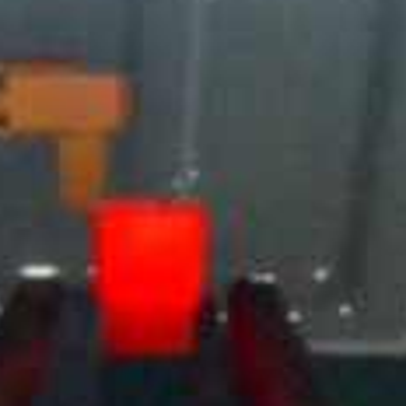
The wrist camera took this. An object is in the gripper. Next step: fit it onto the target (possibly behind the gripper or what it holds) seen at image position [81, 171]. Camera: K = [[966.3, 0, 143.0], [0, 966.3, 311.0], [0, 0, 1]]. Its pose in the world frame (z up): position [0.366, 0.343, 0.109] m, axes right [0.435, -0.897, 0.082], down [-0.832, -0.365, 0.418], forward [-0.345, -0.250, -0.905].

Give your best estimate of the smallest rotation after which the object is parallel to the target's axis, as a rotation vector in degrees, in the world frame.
[6, 1, 0]
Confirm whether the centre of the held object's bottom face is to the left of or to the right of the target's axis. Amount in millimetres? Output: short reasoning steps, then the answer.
Leading end at (147, 267), target at (81, 171)
Gap along the axis ≈ 26.1 mm
Pushed straight on, it lands at (125, 171)
Its miss has a component of 43.6 px right
Scale that way ≈ 9.82 px/mm
Offset = 43.6 / 9.82 = 4.4 mm
So: right, 4.4 mm
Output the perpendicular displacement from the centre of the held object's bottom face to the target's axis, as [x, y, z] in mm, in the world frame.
[-1.9, 4.0, 0.0]
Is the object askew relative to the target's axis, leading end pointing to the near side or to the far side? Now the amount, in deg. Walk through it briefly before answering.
If it were straight, the object would be seen about 23° from end-on
It's seen about 20° from end-on
Its back end leans 23 - 20 = 3° to the near side, so its leading end points to the far side
So: far side, 3°
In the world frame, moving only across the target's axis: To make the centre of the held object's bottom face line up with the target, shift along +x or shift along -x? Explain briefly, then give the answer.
Move right ≈ -4.4 mm, along [0.55, -0.83, 0.00]
Move to the far side ≈ -0.6 mm, along [-0.83, -0.55, 0.00]
x: -4.4 × 0.55 + -0.6 × -0.83 = -1.9 mm
So: -x
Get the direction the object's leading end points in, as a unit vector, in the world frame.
[0.01, -0.11, -0.99]
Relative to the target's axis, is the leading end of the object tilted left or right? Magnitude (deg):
right, 6°
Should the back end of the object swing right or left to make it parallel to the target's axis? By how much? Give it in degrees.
right, 6°
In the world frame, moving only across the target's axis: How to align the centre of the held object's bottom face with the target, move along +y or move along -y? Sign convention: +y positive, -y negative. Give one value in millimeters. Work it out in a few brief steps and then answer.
Move right ≈ -4.4 mm, along [0.55, -0.83, 0.00]
Move to the far side ≈ -0.6 mm, along [-0.83, -0.55, 0.00]
y: -4.4 × -0.83 + -0.6 × -0.55 = 4.0 mm
So: 4.0
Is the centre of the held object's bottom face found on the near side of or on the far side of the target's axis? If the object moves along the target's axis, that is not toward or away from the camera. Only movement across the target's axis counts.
far side
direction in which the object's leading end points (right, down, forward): [0.02, -0.38, 0.92]
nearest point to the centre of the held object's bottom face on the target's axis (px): (89, 268)
